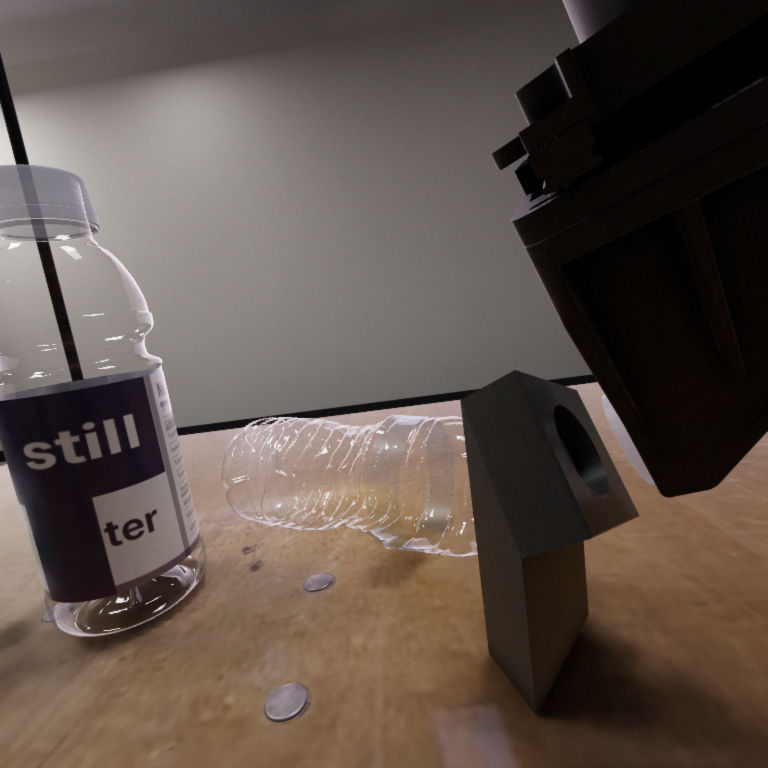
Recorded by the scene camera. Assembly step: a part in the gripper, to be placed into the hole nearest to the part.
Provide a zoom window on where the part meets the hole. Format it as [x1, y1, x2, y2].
[500, 360, 700, 560]
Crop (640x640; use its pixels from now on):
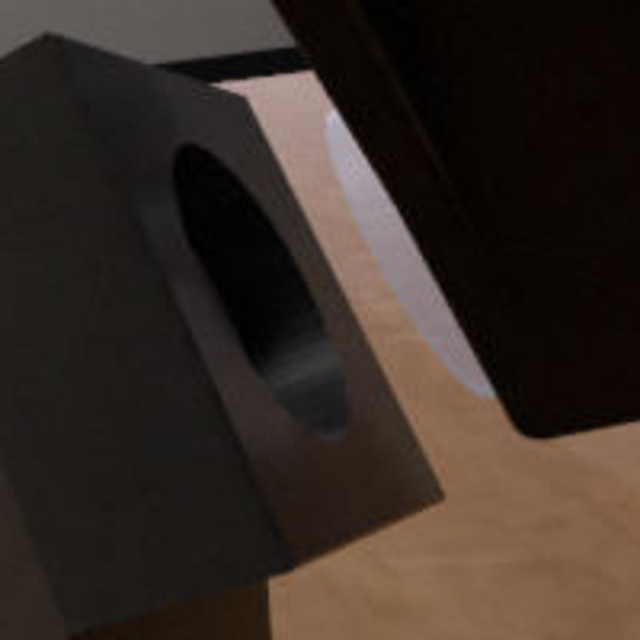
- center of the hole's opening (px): [261, 286]
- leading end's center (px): [411, 249]
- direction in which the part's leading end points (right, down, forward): [-0.70, 0.46, 0.55]
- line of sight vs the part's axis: 79°
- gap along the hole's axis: 13 mm
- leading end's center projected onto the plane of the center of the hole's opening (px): [276, 302]
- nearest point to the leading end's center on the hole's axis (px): [396, 232]
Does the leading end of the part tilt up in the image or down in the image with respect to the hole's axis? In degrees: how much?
0°
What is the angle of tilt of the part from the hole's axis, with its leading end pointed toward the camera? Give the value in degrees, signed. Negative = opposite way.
0
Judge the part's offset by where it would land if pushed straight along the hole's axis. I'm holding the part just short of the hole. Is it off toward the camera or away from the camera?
It's off away from the camera.
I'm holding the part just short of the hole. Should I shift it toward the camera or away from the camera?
I should shift it toward the camera.
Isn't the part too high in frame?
No
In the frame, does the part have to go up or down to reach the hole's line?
It has to go up in the frame.
